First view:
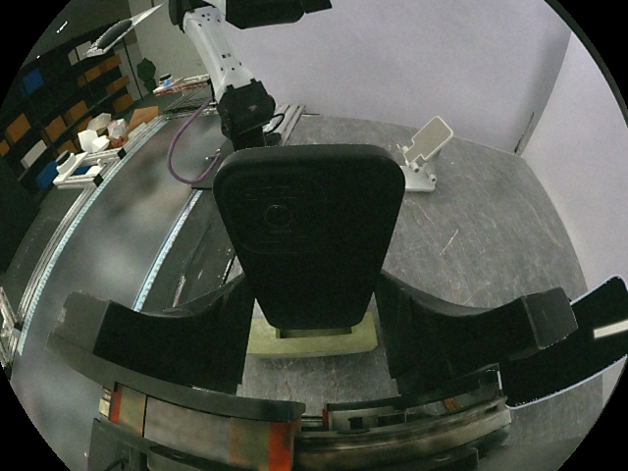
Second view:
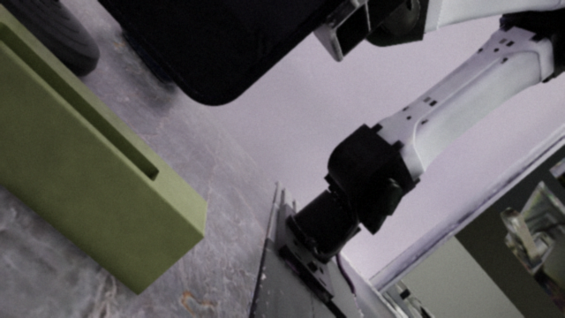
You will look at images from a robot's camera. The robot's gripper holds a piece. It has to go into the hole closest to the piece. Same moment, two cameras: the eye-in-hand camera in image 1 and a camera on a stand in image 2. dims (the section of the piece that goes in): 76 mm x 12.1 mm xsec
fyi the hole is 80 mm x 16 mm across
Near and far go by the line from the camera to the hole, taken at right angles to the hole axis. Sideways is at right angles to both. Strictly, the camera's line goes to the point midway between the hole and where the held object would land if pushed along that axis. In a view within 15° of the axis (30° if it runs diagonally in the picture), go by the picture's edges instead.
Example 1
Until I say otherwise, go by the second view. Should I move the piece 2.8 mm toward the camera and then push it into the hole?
Not yet. Tilt the piece's top 7.4 deg away from the camera, pivoting on its leading end. Twist it 2.2 deg counterclockwise, as seen from its top. Then make that move, and push it straight in.
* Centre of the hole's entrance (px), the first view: (315, 329)
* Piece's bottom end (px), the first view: (315, 323)
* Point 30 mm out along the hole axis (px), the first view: (315, 321)
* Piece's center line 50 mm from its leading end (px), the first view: (313, 295)
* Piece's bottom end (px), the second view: (143, 45)
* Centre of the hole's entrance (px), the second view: (80, 104)
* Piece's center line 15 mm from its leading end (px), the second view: (171, 18)
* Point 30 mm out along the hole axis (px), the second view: (136, 51)
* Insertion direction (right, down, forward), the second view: [-0.75, 0.66, 0.07]
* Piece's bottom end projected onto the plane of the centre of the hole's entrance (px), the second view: (82, 103)
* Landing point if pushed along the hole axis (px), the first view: (315, 331)
